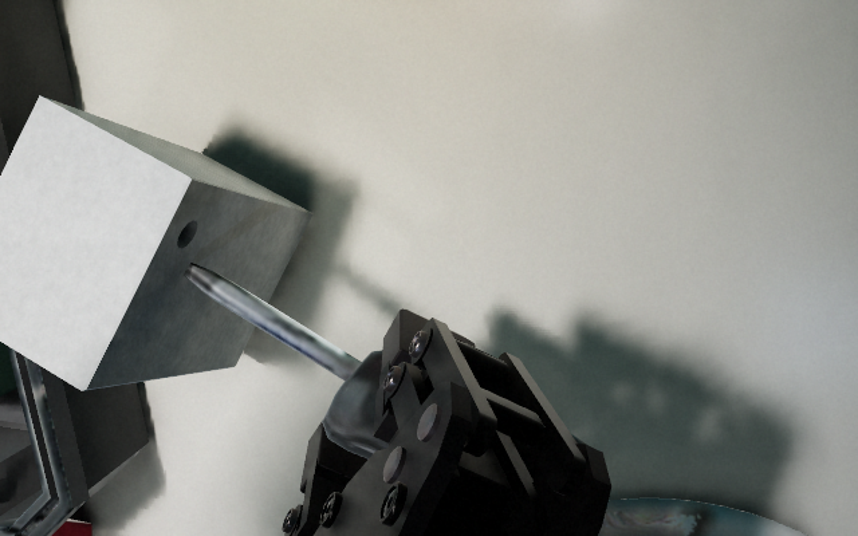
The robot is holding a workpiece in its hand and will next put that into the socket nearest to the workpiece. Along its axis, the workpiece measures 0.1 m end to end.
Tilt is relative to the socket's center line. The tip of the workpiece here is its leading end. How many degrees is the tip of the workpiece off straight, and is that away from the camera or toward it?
14°, toward the camera

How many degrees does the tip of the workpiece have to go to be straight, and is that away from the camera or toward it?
14°, away from the camera

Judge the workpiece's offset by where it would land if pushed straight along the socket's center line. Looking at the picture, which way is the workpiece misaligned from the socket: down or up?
Down

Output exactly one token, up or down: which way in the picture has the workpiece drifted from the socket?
down

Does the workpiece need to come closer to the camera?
Yes.

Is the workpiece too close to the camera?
No.

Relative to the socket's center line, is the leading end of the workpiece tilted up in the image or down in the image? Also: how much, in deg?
Up, 4 deg

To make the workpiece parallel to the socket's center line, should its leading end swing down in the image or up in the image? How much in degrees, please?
Down, 4 deg
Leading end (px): x=187, y=268
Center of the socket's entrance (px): x=187, y=234
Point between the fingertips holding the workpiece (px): x=390, y=385
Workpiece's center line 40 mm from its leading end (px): x=350, y=376
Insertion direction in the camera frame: [-0.86, -0.46, 0.19]
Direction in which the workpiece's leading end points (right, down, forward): [-0.83, -0.55, -0.04]
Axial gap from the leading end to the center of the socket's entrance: 1.1 mm
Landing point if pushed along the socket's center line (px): x=183, y=266
